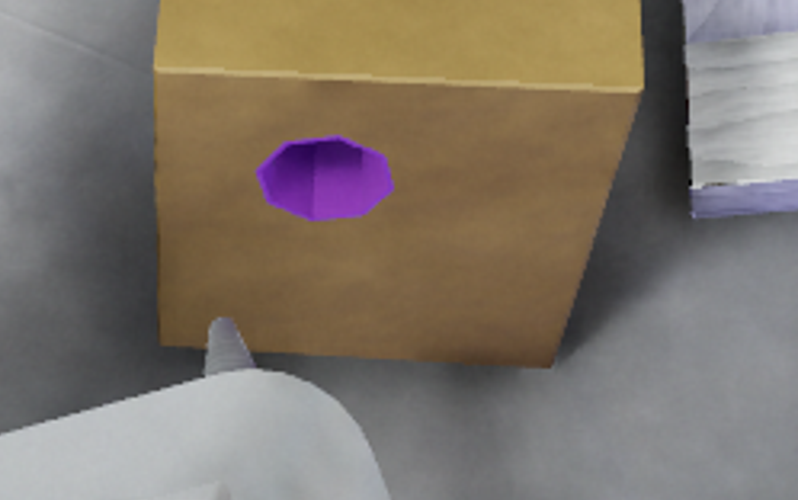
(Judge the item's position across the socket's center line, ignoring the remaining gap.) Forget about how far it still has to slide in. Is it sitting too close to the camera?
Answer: Yes
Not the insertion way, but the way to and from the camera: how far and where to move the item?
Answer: 7 mm farther from the camera
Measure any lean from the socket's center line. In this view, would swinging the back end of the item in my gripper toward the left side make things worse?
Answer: No
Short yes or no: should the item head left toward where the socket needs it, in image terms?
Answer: No
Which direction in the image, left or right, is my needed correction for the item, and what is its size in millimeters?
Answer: Right, 12 mm
